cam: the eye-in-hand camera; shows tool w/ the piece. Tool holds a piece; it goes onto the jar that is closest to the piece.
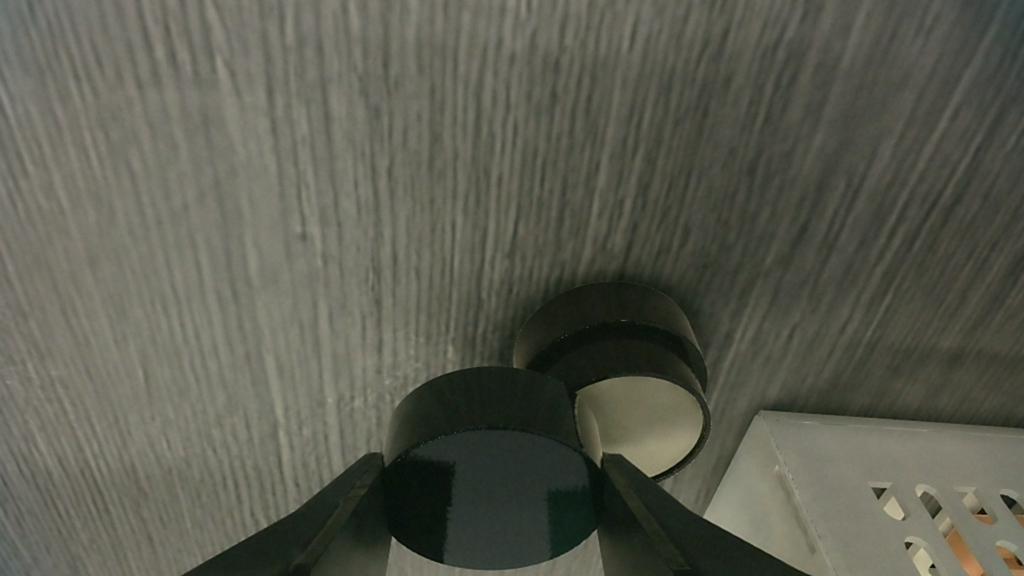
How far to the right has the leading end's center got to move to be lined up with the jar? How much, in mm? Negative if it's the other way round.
28.1
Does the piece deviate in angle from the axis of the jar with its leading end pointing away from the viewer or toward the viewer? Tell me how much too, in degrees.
0°
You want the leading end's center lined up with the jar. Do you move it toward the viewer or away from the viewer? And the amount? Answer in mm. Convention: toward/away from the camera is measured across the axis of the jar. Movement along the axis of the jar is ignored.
away, 8.7 mm
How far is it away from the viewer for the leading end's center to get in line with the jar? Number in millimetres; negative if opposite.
8.7
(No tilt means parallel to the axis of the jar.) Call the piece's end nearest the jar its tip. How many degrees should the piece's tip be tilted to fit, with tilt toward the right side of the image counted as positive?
-2°
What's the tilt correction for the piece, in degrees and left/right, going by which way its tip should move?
2° left
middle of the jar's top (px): (622, 437)
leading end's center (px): (492, 443)
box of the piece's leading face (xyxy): [386, 365, 598, 508]
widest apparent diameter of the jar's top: 180 px
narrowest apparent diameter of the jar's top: 118 px
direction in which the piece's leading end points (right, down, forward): [-0.02, -0.59, 0.81]
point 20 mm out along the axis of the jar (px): (640, 514)
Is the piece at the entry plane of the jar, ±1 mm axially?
no
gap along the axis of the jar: 4.5 mm
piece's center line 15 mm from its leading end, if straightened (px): (494, 503)
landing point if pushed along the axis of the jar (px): (492, 427)
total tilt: 2°
